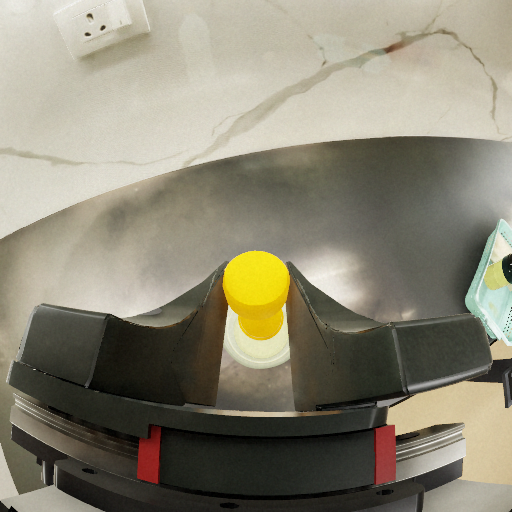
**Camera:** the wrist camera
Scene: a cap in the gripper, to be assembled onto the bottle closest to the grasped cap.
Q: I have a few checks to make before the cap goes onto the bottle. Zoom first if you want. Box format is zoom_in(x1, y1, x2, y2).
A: zoom_in(190, 240, 340, 390)
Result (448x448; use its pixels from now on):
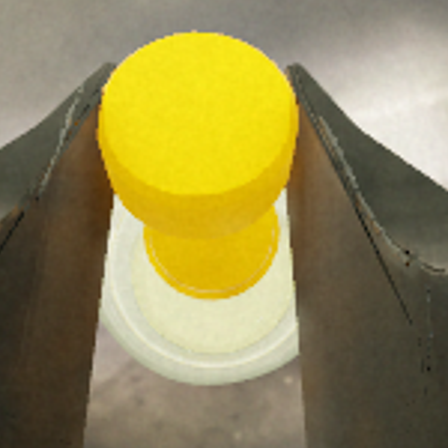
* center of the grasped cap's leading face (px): (198, 153)
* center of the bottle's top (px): (211, 228)
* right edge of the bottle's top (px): (274, 228)
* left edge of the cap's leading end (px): (106, 154)
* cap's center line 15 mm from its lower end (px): (196, 112)
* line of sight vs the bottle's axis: 6.4°
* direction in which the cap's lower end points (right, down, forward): [0.02, 0.57, 0.82]
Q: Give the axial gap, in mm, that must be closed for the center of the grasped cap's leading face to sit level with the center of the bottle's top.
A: Unclear when looking along the axis: probably 28 to 45 mm. A side view would help.
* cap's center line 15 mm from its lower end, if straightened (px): (197, 134)
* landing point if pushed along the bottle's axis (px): (201, 185)
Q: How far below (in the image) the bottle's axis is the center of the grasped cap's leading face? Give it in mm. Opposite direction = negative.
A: -9.7
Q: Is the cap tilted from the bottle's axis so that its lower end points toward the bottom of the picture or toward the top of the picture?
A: down
